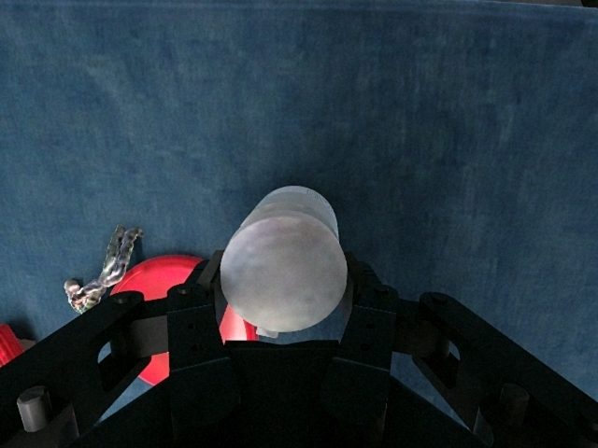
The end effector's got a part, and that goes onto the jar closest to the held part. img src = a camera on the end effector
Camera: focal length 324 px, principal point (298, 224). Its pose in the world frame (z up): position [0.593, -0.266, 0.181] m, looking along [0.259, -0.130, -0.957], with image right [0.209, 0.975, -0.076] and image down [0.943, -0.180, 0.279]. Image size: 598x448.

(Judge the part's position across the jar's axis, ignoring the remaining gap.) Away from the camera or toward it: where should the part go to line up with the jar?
Toward it
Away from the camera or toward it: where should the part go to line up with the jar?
Toward it
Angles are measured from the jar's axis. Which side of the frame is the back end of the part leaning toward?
Right
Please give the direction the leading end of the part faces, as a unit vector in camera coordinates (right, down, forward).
[-0.03, -0.29, 0.96]
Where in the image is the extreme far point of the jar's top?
(272, 299)
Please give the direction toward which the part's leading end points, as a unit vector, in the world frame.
[-0.04, -0.10, -0.99]
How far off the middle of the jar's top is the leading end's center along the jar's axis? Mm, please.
6.7 mm
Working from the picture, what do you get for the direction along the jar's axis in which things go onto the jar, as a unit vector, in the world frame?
[0.00, 0.00, -1.00]
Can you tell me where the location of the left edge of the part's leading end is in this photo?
(225, 252)
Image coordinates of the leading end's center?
(284, 267)
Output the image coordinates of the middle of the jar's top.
(286, 253)
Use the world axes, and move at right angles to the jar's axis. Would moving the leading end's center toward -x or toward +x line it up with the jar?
-x
